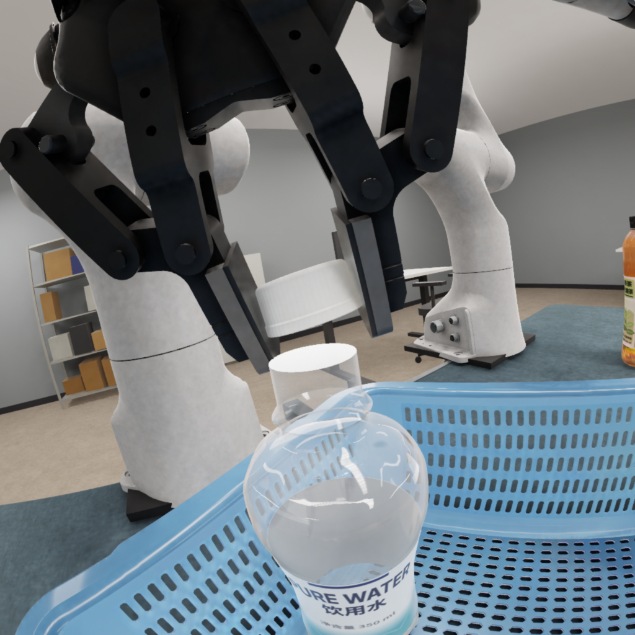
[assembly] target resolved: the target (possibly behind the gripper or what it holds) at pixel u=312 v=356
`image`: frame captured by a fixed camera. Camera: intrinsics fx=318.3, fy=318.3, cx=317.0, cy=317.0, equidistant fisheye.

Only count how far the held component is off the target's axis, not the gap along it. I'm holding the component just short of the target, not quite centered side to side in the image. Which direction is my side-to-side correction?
Leftward.
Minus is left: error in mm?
2.6 mm
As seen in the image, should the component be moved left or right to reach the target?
Left
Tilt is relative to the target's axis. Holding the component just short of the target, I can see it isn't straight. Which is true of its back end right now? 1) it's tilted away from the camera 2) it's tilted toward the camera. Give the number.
1
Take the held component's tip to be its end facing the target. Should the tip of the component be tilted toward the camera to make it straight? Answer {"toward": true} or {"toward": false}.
{"toward": false}
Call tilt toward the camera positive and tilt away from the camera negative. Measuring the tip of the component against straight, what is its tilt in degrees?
+4°
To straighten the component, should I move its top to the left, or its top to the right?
Top to the right
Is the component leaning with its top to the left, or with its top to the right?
Top to the left
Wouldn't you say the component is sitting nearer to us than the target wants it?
No
